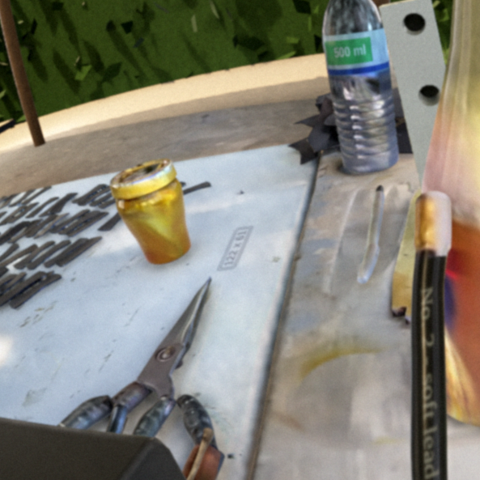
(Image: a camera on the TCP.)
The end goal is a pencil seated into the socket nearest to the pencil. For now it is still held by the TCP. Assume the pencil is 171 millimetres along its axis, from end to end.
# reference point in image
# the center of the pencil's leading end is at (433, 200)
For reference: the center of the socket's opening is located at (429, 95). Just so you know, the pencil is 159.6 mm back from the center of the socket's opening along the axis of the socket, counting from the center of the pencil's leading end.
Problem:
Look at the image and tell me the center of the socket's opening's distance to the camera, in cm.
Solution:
32.3 cm
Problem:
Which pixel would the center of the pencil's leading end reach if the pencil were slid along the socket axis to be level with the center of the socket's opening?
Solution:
(429, 95)
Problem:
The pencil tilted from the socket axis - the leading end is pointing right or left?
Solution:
left
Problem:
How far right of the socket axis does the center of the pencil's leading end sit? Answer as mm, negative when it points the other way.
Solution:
-0.1
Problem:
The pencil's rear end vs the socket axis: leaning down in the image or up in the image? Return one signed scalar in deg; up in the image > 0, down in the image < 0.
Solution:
-27.5
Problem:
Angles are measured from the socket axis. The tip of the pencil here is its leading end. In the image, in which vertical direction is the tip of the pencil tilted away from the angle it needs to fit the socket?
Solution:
Up
